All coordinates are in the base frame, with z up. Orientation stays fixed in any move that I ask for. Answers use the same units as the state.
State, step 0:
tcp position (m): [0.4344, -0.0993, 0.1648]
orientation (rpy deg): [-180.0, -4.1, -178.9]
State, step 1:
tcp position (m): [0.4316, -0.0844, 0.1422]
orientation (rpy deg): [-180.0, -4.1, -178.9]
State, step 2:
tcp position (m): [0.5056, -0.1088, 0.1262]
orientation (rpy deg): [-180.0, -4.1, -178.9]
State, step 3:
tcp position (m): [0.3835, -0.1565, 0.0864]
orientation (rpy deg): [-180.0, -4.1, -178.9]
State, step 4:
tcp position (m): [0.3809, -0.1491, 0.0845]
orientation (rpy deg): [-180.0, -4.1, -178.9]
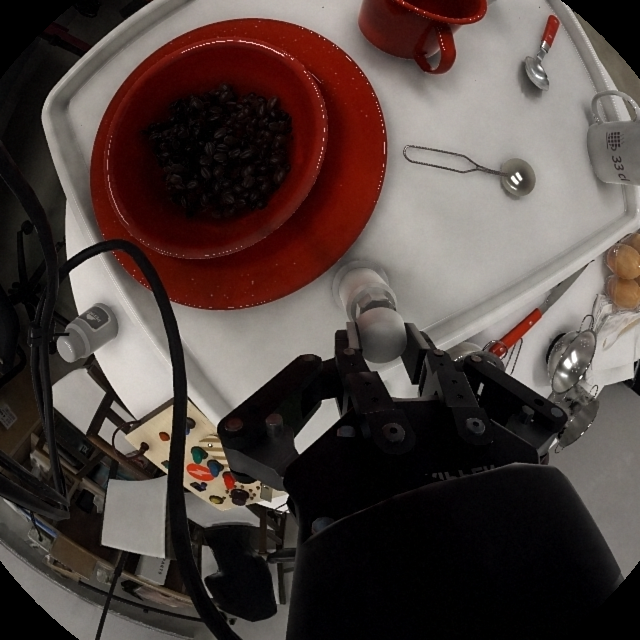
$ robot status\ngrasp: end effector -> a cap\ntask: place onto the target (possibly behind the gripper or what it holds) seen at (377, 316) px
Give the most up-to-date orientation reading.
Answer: [-180.0, -4.1, -178.9]
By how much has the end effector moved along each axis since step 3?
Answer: [-0.0026, 0.0074, -0.0019]
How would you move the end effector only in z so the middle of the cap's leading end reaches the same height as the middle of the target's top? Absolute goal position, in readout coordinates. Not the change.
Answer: [0.3809, -0.1491, 0.0710]
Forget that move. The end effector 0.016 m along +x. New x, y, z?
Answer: [0.3969, -0.1491, 0.0845]
